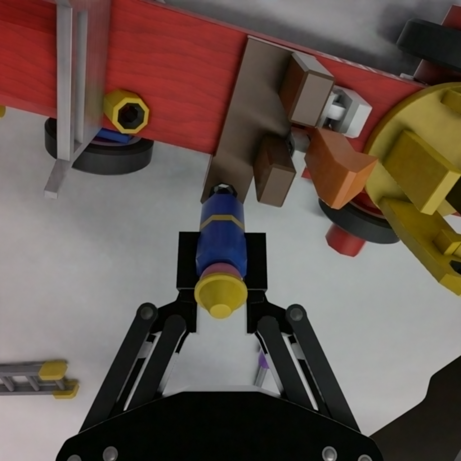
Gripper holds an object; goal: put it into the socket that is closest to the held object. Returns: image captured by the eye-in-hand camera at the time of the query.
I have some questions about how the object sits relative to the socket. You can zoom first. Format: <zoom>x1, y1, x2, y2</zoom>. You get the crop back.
<zoom>160, 140, 260, 240</zoom>
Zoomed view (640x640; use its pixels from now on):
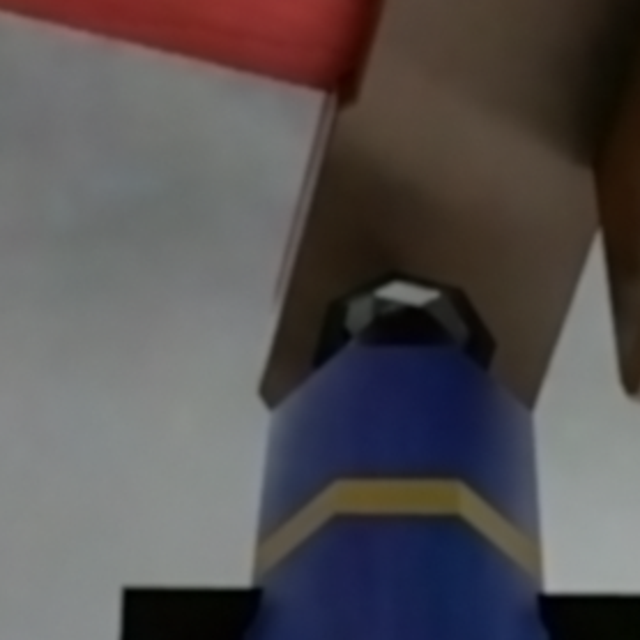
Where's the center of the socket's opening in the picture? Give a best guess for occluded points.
(404, 354)
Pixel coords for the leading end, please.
(405, 330)
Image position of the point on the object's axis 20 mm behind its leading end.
(401, 494)
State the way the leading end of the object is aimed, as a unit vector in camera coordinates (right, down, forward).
[0.00, -0.58, 0.82]
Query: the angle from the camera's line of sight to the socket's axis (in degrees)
30
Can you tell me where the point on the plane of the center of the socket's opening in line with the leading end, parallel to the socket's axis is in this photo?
(405, 312)
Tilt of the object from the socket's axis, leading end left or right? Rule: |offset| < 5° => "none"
none
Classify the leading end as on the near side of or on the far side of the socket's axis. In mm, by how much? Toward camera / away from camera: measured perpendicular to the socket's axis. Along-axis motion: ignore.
3.2 mm to the near side
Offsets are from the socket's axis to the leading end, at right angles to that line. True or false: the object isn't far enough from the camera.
True
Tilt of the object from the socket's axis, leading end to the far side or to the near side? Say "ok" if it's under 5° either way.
ok
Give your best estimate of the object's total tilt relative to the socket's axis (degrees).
0
